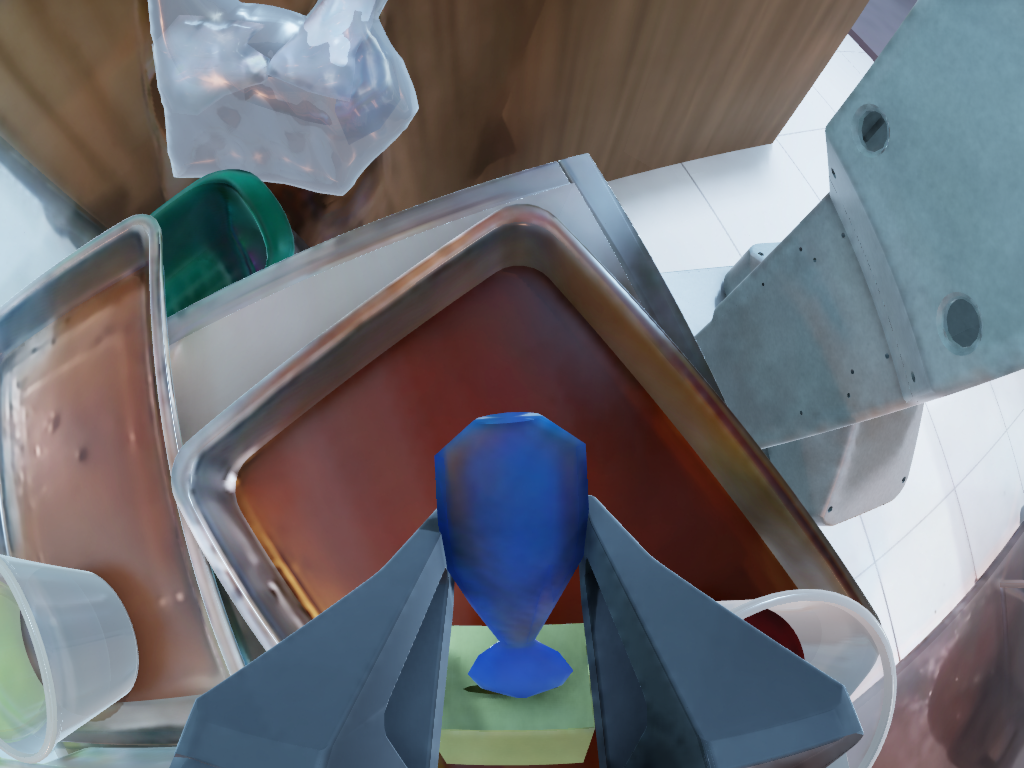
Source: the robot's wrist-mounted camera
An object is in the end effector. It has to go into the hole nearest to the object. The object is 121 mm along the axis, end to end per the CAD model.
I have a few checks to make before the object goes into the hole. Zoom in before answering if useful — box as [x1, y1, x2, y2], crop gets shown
[260, 360, 630, 730]
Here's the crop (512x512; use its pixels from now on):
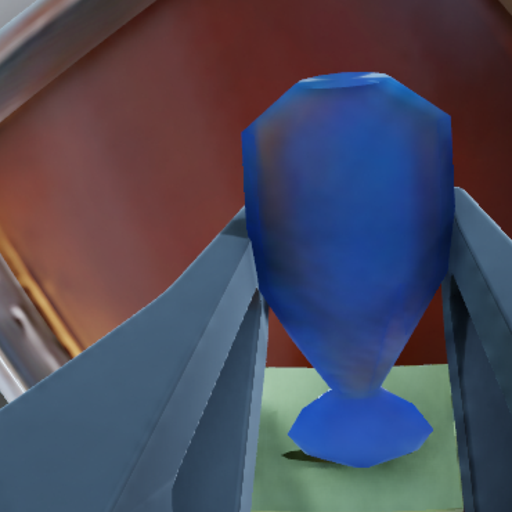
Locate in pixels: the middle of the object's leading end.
[362, 462]
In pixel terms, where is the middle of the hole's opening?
[349, 453]
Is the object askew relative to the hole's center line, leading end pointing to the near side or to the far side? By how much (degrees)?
2° to the far side
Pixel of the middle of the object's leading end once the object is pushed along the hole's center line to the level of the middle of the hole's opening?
[362, 463]
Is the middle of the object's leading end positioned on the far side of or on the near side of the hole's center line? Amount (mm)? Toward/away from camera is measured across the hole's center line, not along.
3 mm to the near side
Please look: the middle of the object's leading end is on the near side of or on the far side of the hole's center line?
near side
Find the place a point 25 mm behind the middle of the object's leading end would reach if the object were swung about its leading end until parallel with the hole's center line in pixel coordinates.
[359, 422]
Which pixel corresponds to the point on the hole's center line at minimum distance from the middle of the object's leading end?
[349, 452]
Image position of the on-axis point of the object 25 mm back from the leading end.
[360, 425]
